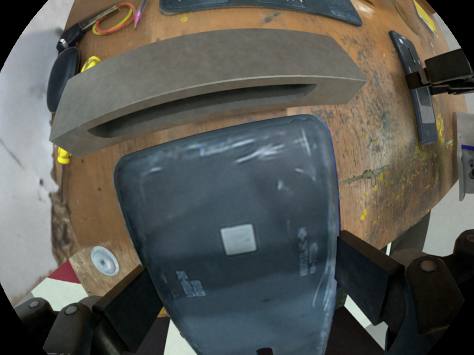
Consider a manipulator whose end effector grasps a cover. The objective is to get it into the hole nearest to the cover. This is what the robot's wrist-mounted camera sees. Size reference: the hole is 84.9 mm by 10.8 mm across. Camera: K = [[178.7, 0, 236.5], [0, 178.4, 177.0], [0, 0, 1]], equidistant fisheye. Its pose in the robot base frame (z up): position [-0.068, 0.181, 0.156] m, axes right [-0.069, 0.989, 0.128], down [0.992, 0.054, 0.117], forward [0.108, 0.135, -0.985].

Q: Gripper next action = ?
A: Swing the cover's rear end 20.6° toward the viewer, pivoting on its leading end. Roll it 8.7° clockwise, as seen from its rear end. Then guide it straight in.

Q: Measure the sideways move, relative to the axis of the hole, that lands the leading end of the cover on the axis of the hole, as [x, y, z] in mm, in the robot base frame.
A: [-0.7, -0.3, 1.9]

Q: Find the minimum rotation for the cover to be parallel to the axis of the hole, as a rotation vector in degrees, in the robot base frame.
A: [6, -20, 1]

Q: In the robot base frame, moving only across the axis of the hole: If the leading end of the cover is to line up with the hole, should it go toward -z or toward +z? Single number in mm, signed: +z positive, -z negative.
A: +1.9

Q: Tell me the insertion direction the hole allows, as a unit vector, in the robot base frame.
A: [-0.89, -0.26, -0.38]
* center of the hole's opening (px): (203, 104)
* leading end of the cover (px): (209, 132)
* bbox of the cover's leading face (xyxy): [121, 112, 312, 157]
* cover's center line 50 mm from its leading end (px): (240, 269)
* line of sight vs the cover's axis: 80.3°
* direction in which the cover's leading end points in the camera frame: [-0.21, -0.97, -0.11]
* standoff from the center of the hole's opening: 9.9 mm
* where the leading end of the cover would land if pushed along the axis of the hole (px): (203, 108)
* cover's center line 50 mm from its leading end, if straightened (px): (249, 293)
